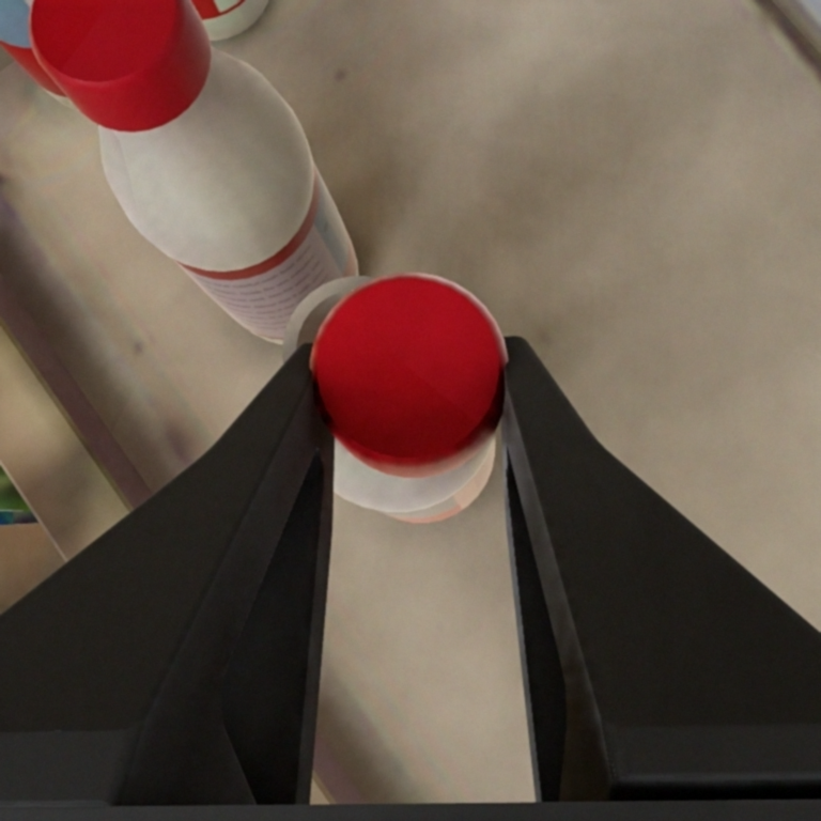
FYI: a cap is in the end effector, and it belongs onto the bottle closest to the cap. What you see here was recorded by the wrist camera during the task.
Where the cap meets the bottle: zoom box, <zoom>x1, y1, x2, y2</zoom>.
<zoom>150, 190, 560, 600</zoom>
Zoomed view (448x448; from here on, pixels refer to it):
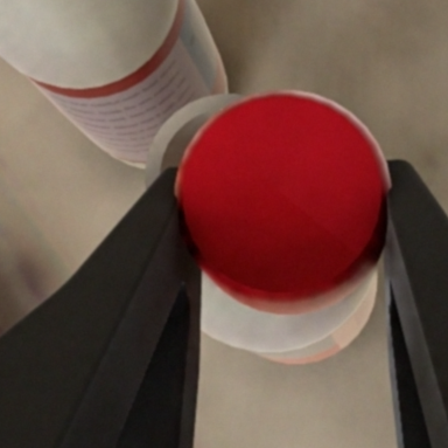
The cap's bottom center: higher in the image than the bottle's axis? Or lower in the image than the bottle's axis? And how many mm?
lower, 6.0 mm
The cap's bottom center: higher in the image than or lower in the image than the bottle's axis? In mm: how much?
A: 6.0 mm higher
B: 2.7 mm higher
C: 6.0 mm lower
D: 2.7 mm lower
C
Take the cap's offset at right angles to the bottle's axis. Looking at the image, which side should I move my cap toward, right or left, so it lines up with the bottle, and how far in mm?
Left, 8.4 mm
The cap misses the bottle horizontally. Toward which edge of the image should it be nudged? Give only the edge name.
left
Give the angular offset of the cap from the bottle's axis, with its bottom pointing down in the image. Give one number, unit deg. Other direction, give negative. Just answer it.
0
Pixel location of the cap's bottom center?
(288, 214)
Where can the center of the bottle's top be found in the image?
(225, 173)
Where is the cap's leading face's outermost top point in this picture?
(288, 115)
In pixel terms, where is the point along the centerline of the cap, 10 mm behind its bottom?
(283, 200)
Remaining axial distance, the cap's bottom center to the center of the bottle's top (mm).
Can't tell exactly from nearly end-on: probably 0 to 14 mm. A look from the side would help.
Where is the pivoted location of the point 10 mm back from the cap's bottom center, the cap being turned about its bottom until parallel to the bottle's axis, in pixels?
(282, 199)
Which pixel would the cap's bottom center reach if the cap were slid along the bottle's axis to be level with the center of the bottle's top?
(290, 218)
